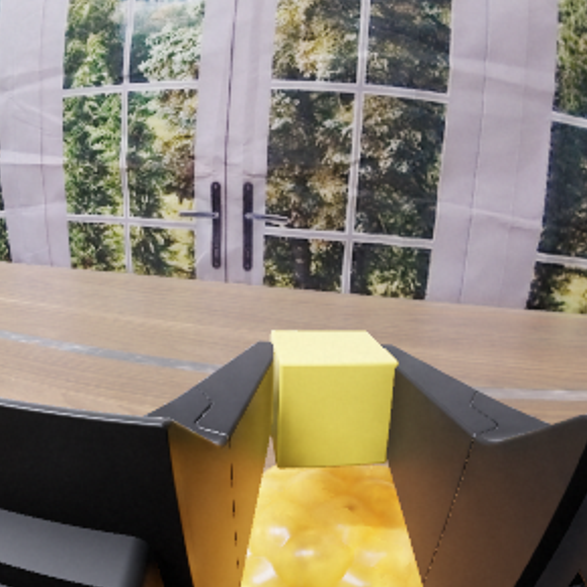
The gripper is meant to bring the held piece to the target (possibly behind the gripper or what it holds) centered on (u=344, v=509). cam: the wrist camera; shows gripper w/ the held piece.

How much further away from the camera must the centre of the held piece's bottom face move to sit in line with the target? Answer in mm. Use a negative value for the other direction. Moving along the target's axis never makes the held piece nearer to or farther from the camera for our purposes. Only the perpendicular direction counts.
-3.2
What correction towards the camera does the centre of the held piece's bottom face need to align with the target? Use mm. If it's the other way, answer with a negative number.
+3.2
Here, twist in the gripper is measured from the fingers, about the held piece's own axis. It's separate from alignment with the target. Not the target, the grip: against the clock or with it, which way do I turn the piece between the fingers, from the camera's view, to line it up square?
with
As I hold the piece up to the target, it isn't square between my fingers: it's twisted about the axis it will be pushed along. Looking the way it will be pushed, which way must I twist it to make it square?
Clockwise
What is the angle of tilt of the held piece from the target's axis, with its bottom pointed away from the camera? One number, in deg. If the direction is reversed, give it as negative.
-7.4
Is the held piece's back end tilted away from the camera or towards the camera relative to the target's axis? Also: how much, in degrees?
7.4° away
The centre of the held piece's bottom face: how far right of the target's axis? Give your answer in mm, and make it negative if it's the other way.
-7.3
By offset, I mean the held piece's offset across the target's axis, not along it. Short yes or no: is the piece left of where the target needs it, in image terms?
Yes
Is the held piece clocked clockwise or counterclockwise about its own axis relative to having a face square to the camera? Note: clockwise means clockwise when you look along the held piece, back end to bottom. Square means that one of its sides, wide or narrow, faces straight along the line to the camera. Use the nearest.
Counterclockwise
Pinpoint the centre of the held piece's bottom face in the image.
(323, 441)
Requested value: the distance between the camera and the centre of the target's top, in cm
12.2 cm
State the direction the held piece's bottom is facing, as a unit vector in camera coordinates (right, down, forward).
[-0.05, 0.99, 0.16]
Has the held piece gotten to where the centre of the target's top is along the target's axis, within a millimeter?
No
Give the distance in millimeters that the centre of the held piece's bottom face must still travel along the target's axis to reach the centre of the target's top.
19.2 mm
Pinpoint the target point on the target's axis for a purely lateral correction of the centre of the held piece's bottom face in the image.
(352, 452)
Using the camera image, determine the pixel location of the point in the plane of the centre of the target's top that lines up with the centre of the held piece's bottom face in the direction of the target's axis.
(317, 498)
